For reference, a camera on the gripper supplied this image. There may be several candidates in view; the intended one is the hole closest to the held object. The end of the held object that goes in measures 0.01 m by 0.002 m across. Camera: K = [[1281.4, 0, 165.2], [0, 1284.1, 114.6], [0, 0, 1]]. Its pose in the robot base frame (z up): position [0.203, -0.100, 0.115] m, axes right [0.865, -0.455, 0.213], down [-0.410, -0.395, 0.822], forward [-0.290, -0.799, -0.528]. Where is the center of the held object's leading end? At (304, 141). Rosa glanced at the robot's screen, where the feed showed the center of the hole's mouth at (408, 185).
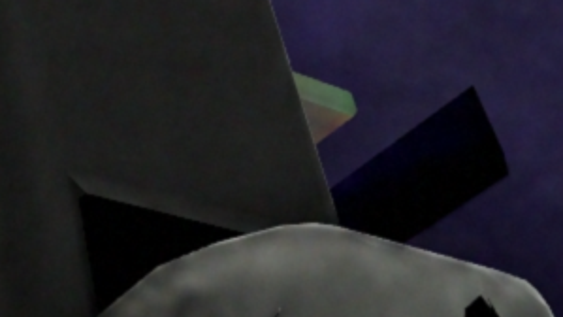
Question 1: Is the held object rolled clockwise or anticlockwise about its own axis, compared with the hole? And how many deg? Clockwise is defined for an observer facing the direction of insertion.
1° clockwise
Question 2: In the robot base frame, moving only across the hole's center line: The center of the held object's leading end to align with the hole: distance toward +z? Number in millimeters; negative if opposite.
4.8
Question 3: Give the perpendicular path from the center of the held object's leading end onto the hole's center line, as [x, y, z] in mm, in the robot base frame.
[3.6, 1.4, 4.8]
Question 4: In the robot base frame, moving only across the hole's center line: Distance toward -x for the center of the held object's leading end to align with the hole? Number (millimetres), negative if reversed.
-3.6
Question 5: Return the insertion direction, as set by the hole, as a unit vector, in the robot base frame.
[0.36, -0.93, 0.00]
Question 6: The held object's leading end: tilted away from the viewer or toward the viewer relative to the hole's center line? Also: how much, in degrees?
1° toward
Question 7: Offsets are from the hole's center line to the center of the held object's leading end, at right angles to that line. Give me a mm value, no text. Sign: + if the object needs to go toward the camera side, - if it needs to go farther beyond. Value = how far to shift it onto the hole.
6.1
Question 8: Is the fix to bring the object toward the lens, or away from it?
Toward the lens, 6.1 mm.
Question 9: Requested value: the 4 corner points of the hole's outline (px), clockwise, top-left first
(318, 197), (473, 84), (512, 171), (347, 281)
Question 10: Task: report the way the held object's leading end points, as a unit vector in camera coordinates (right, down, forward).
[0.74, 0.22, 0.63]
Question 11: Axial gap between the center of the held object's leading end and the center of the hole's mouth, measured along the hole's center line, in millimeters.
5.0 mm
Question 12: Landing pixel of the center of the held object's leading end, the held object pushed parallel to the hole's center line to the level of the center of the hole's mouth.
(349, 155)
